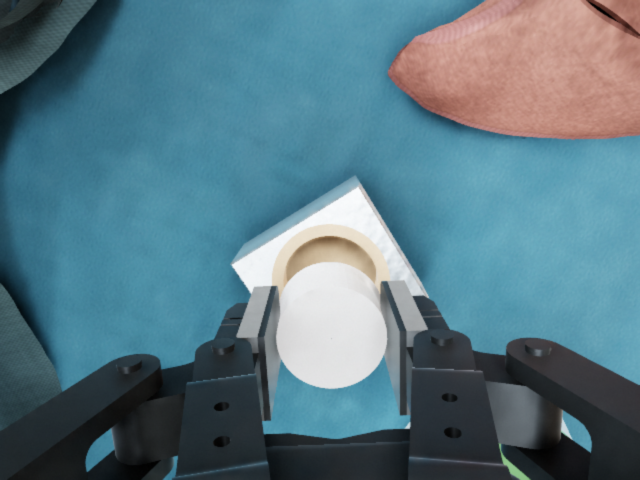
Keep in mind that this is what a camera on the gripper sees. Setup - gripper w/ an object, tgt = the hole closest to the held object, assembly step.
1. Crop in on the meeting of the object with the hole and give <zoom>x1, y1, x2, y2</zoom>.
<zoom>210, 180, 400, 370</zoom>
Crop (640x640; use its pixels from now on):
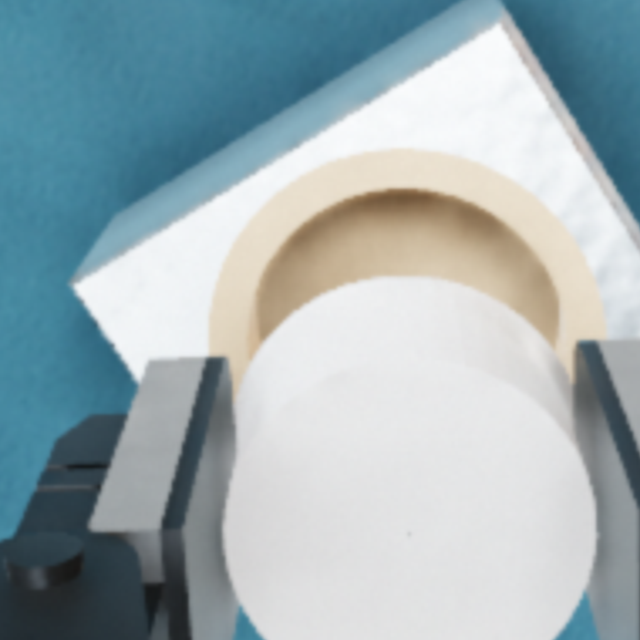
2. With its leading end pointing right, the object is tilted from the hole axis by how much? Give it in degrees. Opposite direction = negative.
-1
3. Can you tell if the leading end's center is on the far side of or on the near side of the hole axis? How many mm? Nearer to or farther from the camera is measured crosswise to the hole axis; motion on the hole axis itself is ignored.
far side, 2 mm
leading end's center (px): (407,449)
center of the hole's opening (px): (407,346)
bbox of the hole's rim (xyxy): [247, 188, 567, 497]
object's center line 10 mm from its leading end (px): (408,492)
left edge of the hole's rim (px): (244,342)
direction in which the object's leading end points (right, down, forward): [0.01, -0.24, 0.97]
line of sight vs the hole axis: 18°
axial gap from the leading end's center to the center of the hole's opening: 24 mm
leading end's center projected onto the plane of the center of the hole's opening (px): (409,363)
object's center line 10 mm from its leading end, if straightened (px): (406,492)
